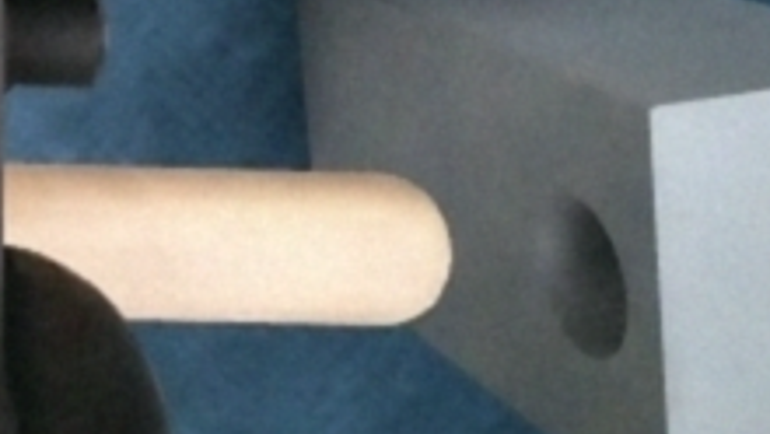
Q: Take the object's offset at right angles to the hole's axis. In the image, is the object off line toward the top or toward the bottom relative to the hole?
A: Toward the top
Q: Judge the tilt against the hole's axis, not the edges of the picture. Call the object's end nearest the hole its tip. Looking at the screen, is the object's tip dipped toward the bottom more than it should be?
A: Yes
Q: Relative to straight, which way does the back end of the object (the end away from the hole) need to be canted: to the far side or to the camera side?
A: Far side
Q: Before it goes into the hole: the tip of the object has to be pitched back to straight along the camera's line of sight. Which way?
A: Toward the lens
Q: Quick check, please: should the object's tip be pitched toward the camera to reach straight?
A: Yes
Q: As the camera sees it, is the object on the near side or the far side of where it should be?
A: the near side
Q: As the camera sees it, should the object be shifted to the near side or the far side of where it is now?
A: the far side
